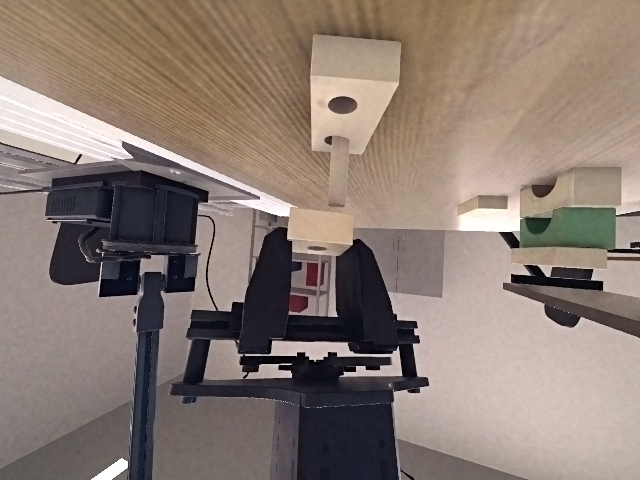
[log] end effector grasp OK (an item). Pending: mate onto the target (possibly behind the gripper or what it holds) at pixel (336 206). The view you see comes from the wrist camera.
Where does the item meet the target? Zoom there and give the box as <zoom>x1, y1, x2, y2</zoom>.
<zoom>260, 170, 370, 280</zoom>
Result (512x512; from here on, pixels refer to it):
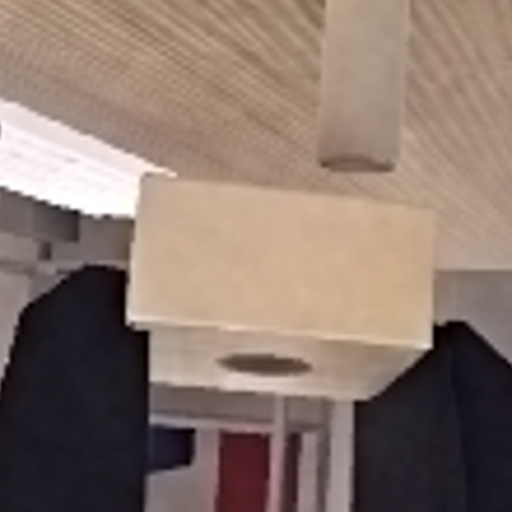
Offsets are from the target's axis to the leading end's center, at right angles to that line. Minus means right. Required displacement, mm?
-8.9 mm
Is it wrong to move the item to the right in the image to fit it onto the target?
No
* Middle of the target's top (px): (357, 167)
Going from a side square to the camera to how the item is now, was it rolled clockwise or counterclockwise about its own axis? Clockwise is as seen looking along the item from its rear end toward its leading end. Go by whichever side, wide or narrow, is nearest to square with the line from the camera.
Clockwise
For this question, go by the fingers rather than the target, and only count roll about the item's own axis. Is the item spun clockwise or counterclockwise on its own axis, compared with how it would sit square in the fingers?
Counterclockwise
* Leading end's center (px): (272, 233)
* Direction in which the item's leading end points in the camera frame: [0.06, -0.97, 0.25]
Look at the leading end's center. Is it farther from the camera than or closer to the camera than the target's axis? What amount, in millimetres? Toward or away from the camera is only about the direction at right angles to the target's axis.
Hard to tell from this view: somewhere between 4.0 mm closer and 7.0 mm farther. A closer look or another angle would help.
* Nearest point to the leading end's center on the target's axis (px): (353, 236)
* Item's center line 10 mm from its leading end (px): (266, 320)
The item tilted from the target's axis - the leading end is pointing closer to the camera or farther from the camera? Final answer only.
Farther
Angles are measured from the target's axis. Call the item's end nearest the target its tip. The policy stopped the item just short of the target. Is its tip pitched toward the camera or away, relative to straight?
Its tip is pitched away from the camera.
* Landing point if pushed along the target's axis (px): (276, 166)
